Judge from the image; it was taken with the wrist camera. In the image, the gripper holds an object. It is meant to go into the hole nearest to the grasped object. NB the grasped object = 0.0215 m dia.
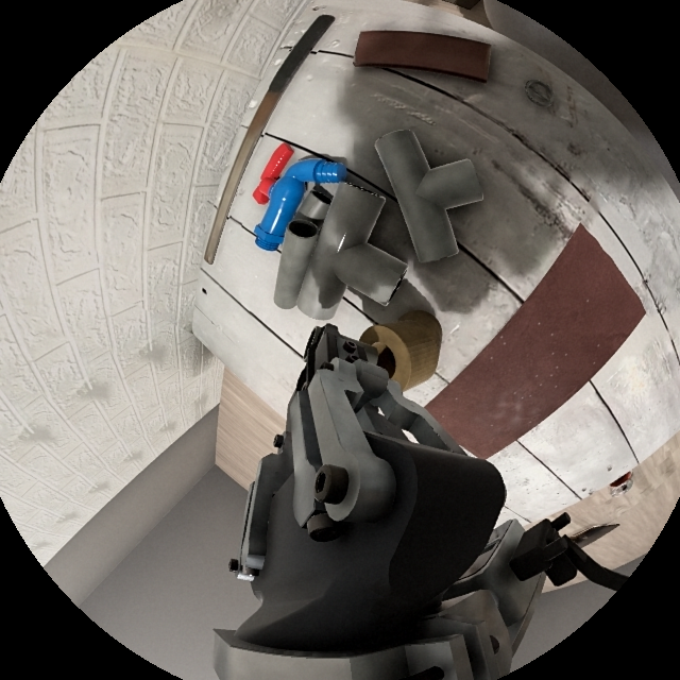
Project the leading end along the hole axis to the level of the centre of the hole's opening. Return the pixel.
(377, 361)

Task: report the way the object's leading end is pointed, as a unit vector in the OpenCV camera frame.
[0.92, 0.33, 0.23]

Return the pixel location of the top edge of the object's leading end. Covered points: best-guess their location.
(373, 347)

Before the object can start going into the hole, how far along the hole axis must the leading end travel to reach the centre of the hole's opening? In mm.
6.8 mm

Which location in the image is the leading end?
(369, 364)

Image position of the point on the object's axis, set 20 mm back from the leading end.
(338, 353)

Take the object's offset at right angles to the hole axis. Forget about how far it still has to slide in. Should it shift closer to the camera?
Yes

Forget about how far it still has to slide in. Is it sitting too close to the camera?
No

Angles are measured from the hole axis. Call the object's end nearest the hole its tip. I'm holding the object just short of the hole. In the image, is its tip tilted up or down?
Down

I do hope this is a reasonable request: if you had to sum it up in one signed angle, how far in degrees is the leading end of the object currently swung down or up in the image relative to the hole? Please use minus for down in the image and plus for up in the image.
-33°

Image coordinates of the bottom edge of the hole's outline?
(386, 381)

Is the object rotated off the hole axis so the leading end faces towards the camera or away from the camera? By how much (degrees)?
17° towards

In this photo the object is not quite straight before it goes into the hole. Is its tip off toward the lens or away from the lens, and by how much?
Toward the lens, 17°

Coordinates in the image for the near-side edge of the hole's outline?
(394, 357)
